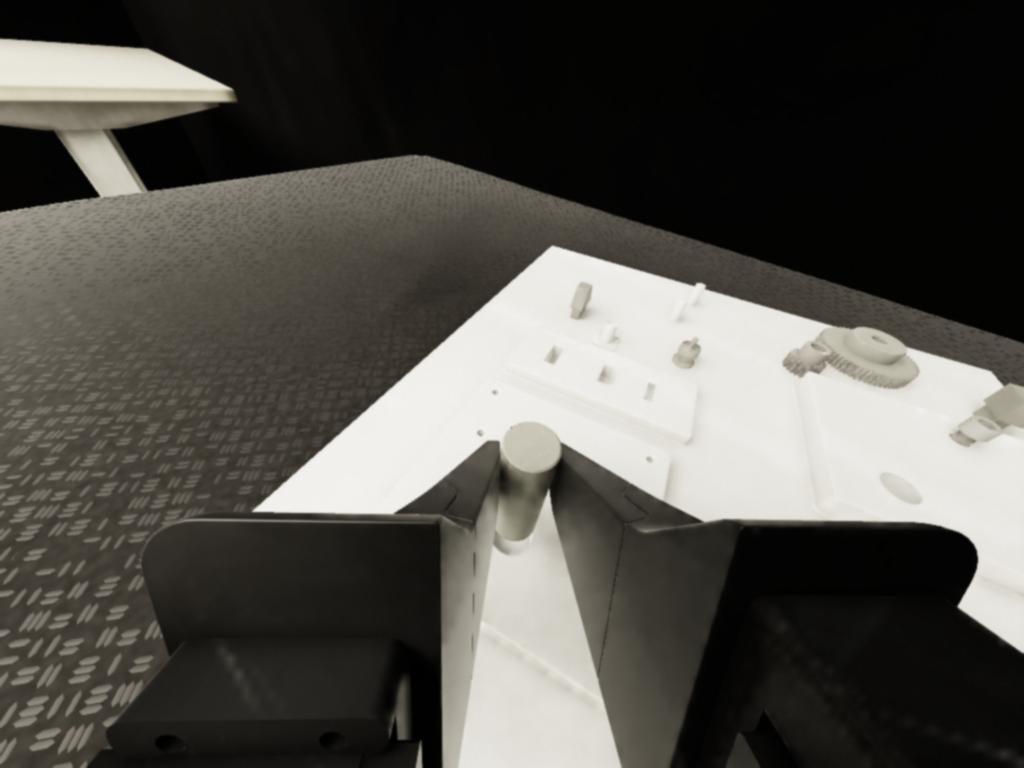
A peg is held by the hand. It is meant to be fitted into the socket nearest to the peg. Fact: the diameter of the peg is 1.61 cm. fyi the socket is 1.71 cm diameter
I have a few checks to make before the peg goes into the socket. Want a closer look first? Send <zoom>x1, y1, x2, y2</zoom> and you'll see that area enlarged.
<zoom>420, 400, 650, 630</zoom>
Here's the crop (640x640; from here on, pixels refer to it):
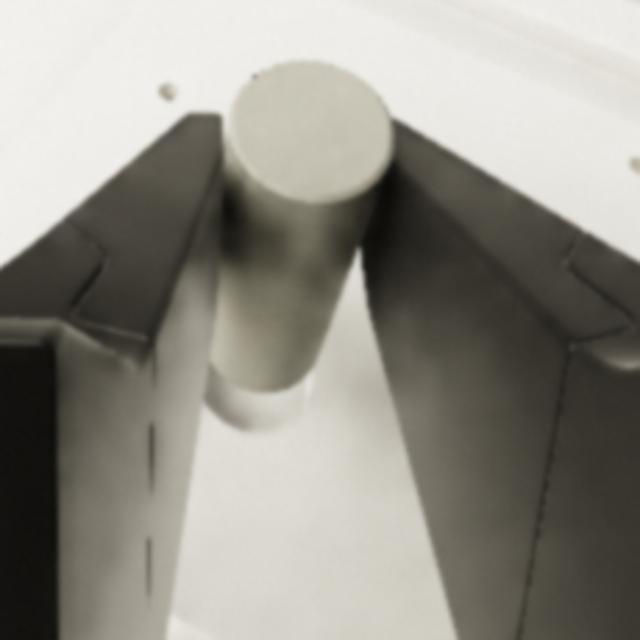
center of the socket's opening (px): (254, 369)
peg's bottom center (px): (262, 332)
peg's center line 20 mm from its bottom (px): (278, 264)
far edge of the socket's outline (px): (266, 314)
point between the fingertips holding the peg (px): (277, 158)
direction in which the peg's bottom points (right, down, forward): [-0.09, 0.69, 0.72]
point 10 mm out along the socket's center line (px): (260, 342)
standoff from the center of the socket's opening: 18.3 mm
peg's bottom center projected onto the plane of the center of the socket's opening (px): (251, 384)
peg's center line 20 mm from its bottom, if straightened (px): (277, 261)
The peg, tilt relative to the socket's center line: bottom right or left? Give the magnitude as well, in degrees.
1° left
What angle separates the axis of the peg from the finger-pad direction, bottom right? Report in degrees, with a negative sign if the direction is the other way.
-2
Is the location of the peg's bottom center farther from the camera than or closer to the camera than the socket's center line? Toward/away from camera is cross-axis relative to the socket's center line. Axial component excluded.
closer
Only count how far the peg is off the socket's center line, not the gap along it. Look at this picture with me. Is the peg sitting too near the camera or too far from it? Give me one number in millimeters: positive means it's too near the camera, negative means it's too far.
+2.1 mm
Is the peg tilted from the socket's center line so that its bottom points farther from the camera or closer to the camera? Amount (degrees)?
1° farther
